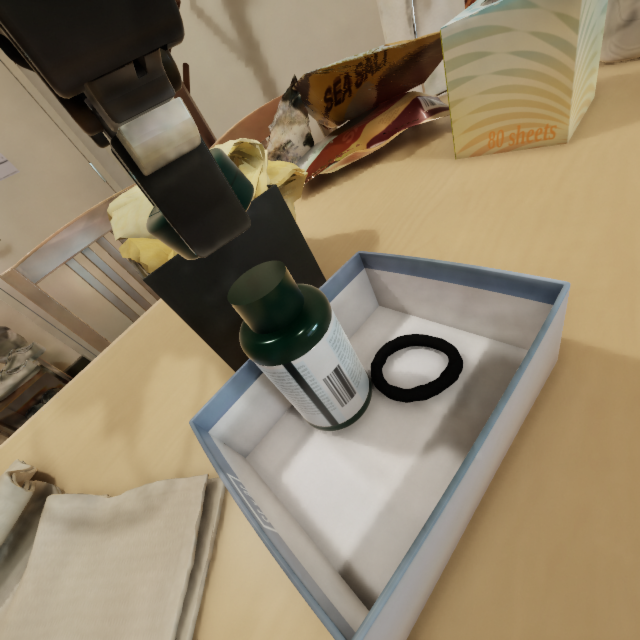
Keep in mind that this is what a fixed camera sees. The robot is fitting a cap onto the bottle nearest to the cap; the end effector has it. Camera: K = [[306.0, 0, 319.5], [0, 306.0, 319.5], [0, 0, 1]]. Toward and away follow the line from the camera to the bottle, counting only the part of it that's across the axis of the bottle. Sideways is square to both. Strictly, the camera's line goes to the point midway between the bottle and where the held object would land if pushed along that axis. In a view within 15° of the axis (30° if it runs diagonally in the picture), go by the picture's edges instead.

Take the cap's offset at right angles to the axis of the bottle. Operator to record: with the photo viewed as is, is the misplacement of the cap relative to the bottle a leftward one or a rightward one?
Rightward
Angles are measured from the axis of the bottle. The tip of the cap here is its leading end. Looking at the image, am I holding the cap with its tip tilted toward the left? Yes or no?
No
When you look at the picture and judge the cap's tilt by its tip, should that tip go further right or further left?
The tip should go further left.
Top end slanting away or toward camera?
toward
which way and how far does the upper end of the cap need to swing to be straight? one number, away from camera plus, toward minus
+2°
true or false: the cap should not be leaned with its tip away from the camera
true
